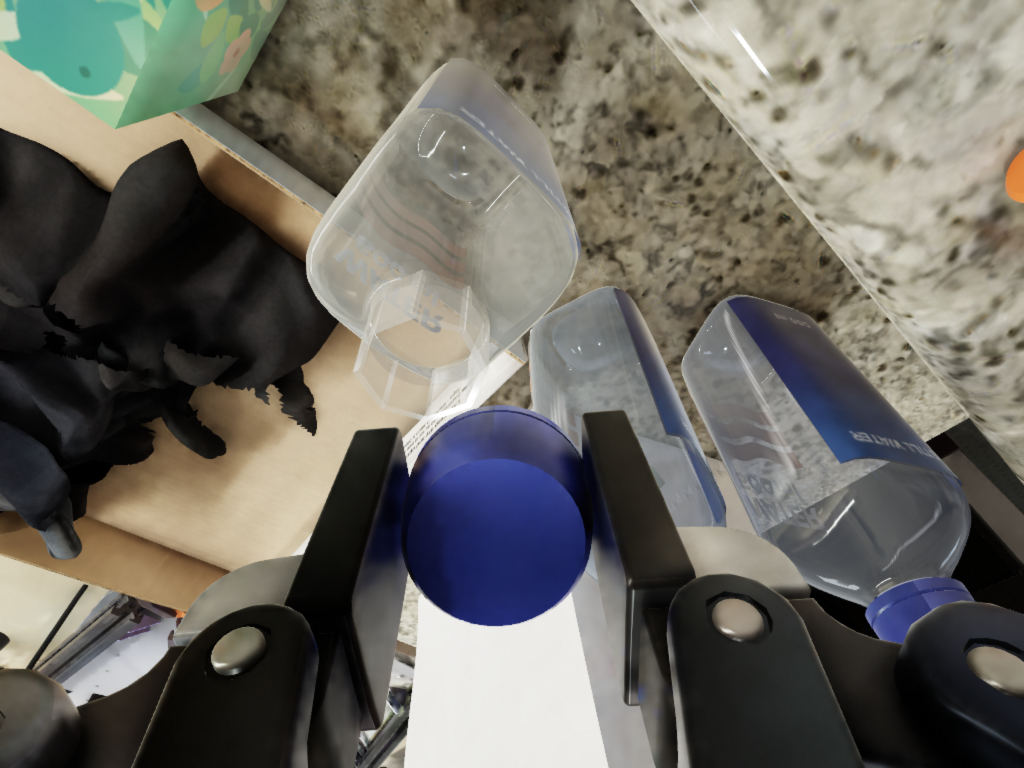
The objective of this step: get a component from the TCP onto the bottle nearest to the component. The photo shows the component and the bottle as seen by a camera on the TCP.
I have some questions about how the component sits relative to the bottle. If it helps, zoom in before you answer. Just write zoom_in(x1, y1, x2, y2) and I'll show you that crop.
zoom_in(320, 280, 770, 730)
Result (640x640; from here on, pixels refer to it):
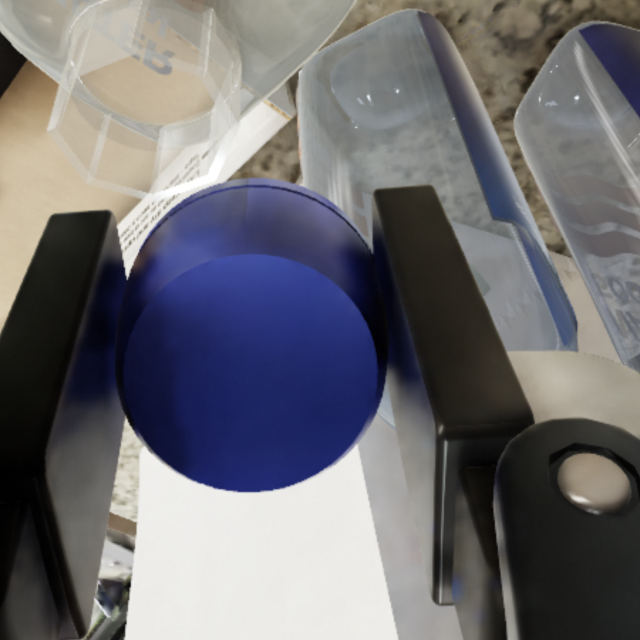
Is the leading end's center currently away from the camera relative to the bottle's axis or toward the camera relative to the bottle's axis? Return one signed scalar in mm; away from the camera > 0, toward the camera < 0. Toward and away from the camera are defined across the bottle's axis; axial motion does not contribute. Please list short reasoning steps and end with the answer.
Leading end at (254, 299), bottle at (143, 129)
Gap along the axis ≈ 19.3 mm
Pushed straight on, it lands at (254, 198)
Its miss has a component of 59.2 px away from the camera
Scale that way ≈ 5.57 px/mm
Offset = 59.2 / 5.57 = 10.6 mm
Answer: 10.6
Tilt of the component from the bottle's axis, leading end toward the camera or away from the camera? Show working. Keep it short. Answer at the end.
If it were straight, the component would be seen about 48° from end-on
It's seen about 20° from end-on
Its rear end leans 48 - 20 = 28° toward the camera, so its leading end points away from the camera
Answer: Away
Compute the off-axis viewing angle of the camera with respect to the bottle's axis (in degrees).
36°
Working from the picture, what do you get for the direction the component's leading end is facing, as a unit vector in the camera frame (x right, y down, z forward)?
[0.00, -0.16, 0.99]
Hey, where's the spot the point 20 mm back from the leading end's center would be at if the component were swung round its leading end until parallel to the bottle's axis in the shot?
(254, 443)
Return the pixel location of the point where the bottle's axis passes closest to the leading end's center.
(124, 226)
